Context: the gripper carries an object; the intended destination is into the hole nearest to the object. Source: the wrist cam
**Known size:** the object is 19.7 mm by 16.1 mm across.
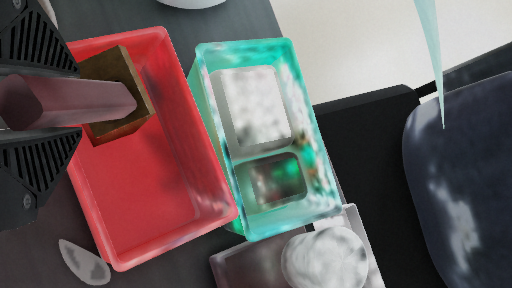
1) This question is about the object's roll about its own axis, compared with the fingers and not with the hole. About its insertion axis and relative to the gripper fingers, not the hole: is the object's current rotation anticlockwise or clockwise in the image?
anticlockwise
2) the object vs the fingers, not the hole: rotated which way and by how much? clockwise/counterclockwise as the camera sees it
counterclockwise, 35°
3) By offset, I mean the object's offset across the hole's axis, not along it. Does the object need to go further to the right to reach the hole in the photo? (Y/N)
N
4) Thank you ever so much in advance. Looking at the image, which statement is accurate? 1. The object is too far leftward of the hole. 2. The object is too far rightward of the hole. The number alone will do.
2
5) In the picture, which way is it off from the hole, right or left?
right
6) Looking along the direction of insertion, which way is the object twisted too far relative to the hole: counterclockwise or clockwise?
counterclockwise
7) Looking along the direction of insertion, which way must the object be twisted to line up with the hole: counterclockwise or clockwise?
clockwise
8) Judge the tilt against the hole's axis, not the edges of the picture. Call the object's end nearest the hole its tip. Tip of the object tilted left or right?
Right
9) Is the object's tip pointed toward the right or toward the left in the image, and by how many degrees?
Toward the right, 6°
